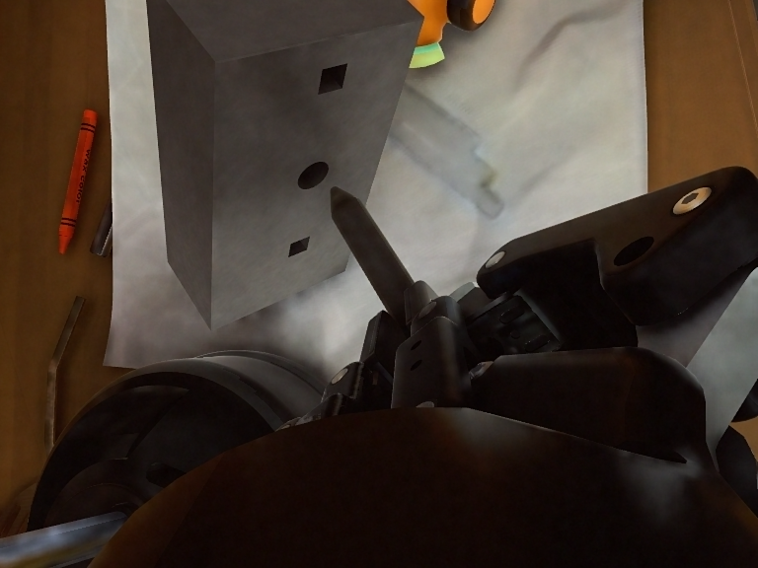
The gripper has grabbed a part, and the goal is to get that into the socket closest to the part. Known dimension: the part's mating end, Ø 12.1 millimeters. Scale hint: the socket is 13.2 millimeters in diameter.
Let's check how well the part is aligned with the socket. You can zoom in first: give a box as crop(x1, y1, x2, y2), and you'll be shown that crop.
crop(230, 130, 420, 320)
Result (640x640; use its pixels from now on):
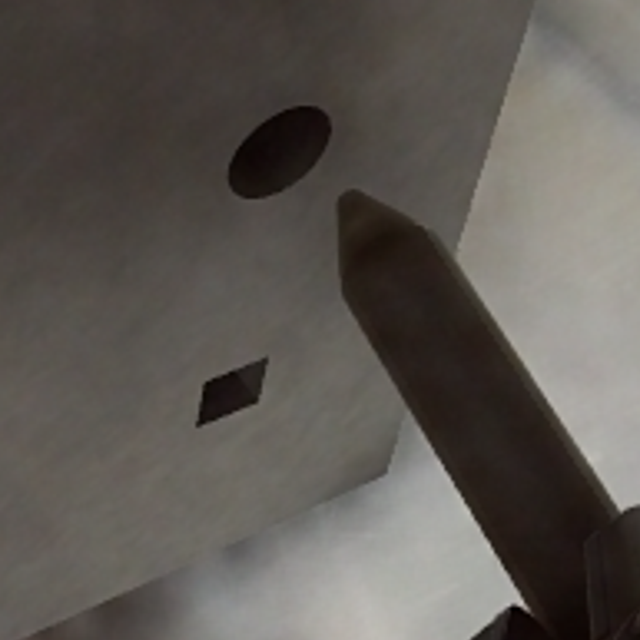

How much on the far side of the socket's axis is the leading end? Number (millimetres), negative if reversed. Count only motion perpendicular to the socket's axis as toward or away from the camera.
2.0

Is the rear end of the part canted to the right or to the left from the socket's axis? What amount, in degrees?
5 degrees left

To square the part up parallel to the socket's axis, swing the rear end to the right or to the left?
right

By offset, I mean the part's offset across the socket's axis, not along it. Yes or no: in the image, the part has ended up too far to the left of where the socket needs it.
No

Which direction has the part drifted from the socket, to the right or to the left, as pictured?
It has drifted to the right.

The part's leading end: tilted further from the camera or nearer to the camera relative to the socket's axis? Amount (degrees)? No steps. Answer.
13 degrees further
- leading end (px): [348, 198]
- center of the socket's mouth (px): [280, 153]
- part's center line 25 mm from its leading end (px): [444, 351]
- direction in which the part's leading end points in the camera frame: [-0.43, -0.71, 0.56]
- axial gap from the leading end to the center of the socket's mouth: 8.5 mm
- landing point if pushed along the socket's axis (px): [305, 145]
